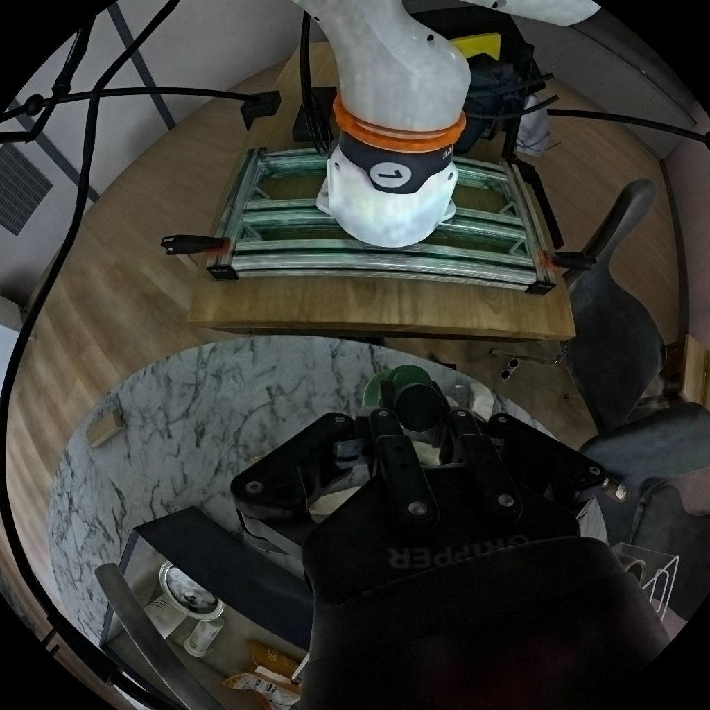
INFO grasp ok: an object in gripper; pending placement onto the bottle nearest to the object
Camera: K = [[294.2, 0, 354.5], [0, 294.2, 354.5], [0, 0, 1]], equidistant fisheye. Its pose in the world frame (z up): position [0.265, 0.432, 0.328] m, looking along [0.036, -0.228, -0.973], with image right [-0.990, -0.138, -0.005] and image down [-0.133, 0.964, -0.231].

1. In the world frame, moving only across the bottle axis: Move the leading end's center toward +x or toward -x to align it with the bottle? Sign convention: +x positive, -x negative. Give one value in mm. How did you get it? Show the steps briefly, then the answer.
Move to the right ≈ 1.5 mm, along [-0.99, -0.14, 0.00]
Move toward the bottom of the picture ≈ -11.3 mm, along [-0.14, 0.99, 0.00]
x: 1.5 × -0.99 + -11.3 × -0.14 = 0.1 mm
So: 0.1
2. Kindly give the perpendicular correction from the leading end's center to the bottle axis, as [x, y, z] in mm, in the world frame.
[0.0, -11.4, 0.0]
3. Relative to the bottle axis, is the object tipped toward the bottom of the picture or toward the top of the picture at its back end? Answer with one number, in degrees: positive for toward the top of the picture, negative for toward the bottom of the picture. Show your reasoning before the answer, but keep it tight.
Leading end at (413, 405)
10 mm back along its center line: (417, 407)
If it were straight, that would be at (418, 404)
The difference has a component of 3.8 px toward the bottom of the picture
At about 2.13 px/mm, that's 3.8 / 2.13 = 1.8 mm
Its back end leans asin(1.8 / 10) = 10° that way, so its leading end points toward the top of the picture
So: -10
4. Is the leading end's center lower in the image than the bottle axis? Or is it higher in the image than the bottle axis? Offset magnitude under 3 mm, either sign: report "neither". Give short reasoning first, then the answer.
Leading end at (413, 405), bottle at (413, 384)
Gap along the axis ≈ 6.3 mm
Pushed straight on, it lands at (411, 406)
Its miss has a component of 21.5 px toward the bottom of the picture
Scale that way ≈ 1.9 px/mm
Offset = 21.5 / 1.9 = 11.3 mm
So: lower
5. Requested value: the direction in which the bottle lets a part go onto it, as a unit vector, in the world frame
[0.00, 0.00, -1.00]
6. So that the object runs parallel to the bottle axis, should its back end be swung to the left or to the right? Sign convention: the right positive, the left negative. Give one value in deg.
1
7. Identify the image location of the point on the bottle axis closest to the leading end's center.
(416, 383)
